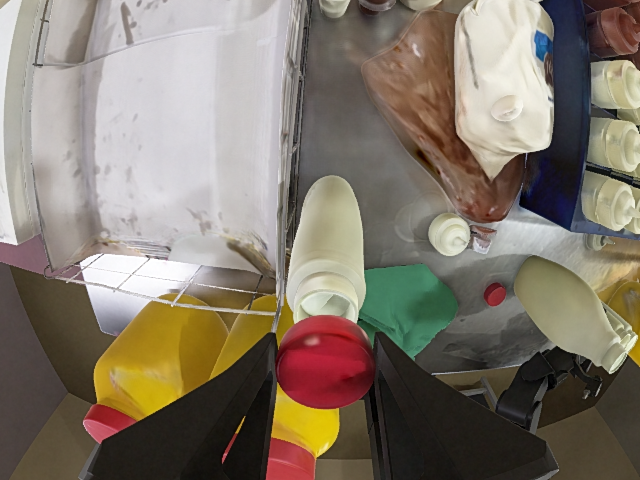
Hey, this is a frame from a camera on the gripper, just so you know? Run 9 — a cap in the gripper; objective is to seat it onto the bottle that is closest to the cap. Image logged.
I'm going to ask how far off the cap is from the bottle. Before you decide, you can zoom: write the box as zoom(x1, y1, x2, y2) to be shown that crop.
zoom(200, 230, 390, 420)
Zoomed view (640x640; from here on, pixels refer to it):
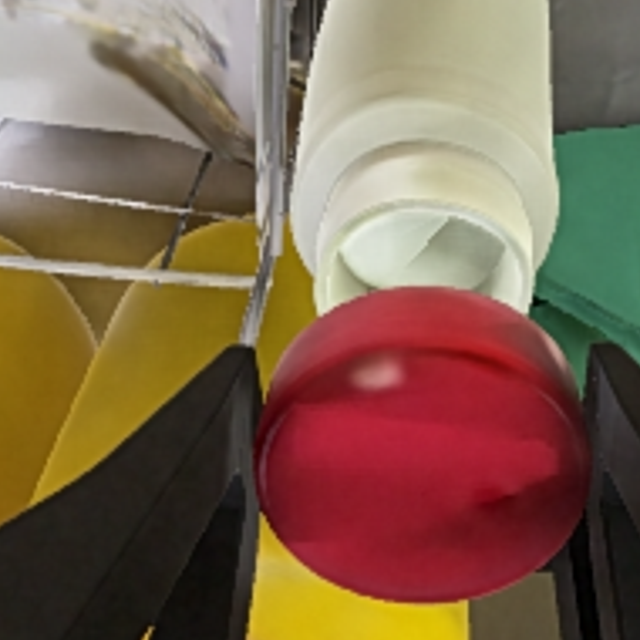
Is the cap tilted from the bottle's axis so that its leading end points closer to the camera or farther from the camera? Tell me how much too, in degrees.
Farther, 10.3°
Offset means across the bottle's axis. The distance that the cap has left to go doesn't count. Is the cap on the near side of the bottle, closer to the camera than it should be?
Yes
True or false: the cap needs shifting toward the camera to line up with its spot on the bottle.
False
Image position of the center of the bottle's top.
(423, 294)
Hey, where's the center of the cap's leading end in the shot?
(423, 423)
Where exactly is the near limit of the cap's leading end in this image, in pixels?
(424, 283)
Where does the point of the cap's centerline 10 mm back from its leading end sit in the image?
(422, 471)
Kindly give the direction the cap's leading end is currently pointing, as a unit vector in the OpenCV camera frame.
[0.03, -0.18, 0.98]
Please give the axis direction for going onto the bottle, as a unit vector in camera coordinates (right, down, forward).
[0.02, -0.36, 0.93]
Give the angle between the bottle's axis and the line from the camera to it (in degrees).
36.4°
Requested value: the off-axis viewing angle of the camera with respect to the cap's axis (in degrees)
33.8°
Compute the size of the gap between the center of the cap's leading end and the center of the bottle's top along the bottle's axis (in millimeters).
29.9 mm
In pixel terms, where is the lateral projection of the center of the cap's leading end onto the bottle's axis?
(422, 436)
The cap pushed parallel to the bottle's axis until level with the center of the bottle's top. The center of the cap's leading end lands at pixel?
(424, 282)
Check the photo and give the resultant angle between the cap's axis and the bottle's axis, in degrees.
10.3°
